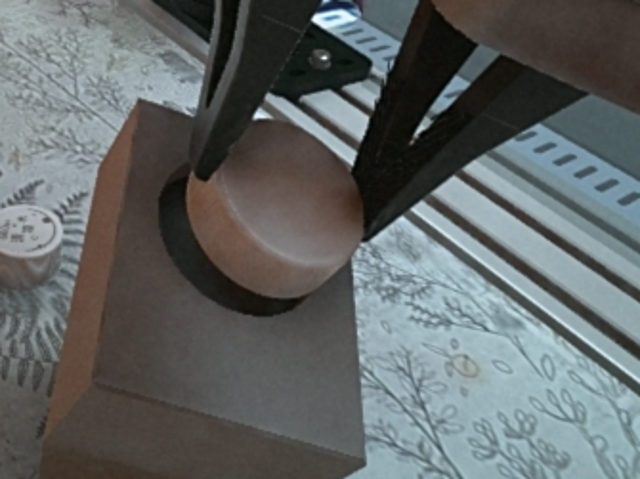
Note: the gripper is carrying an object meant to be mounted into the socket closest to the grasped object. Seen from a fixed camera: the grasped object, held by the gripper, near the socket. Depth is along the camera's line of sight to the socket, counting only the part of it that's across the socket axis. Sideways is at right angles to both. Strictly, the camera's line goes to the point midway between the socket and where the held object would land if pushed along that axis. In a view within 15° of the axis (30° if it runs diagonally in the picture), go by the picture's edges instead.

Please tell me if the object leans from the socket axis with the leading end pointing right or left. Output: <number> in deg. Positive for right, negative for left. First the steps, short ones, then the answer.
Leading end at (262,217)
10 mm back along its center line: (283,197)
If it were straight, that would be at (282,195)
The difference has a component of 2.2 px right
At about 4.54 px/mm, that's 2.2 / 4.54 = 0.5 mm
Its rear end leans asin(0.5 / 10) = 3° that way, so its leading end points left
Final answer: -3
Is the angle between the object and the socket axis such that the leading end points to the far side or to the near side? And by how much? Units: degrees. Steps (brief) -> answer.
If it were straight, the object would be seen about 43° from end-on
It's seen about 42° from end-on
Its rear end leans 43 - 42 = 1° to the near side, so its leading end points to the far side
Final answer: 1° to the far side
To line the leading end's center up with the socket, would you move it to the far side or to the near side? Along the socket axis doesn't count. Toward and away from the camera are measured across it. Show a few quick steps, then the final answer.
Leading end at (262,217), socket at (240,230)
Gap along the axis ≈ 4.4 mm
Pushed straight in, it lands at (253,226)
Its miss has a component of 11.9 px to the far side
Scale that way ≈ 3.17 px/mm
Offset = 11.9 / 3.17 = 3.8 mm
Final answer: Near side
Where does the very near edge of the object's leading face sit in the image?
(217,268)
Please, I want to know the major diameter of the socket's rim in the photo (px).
183
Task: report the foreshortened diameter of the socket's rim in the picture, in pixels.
135
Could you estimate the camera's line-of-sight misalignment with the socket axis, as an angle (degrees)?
41
